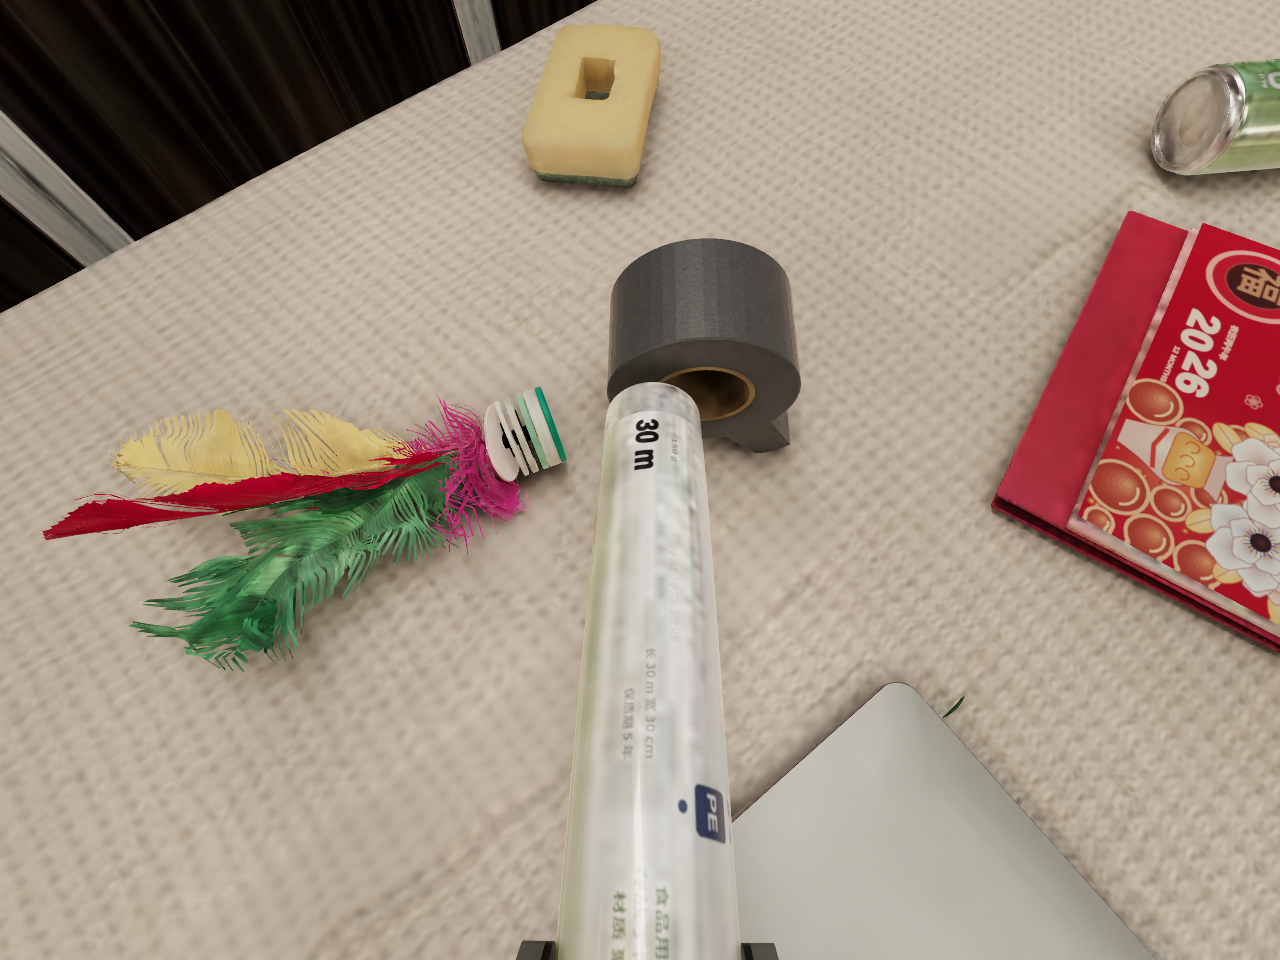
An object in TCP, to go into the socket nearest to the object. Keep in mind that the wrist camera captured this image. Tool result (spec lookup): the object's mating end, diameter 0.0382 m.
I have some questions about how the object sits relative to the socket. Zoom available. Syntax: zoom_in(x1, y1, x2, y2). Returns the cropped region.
zoom_in(380, 130, 990, 740)
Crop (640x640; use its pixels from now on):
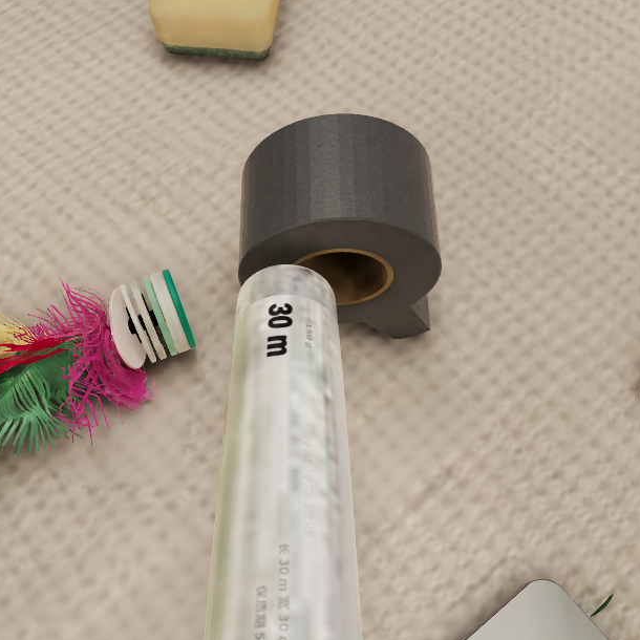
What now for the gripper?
Swing the object's back end 20° further from the camera, pivoting on its leading end. Move the object 20 mm to the right and 10 mm further from the camera. Then push it straight in.
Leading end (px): (286, 301)
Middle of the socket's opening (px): (338, 279)
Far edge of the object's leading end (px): (288, 336)
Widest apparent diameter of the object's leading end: 97 px
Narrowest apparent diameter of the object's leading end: 74 px
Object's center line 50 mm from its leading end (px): (285, 402)
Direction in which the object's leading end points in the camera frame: [0.02, -0.73, 0.69]
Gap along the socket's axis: 15 mm
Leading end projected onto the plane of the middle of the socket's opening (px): (286, 267)
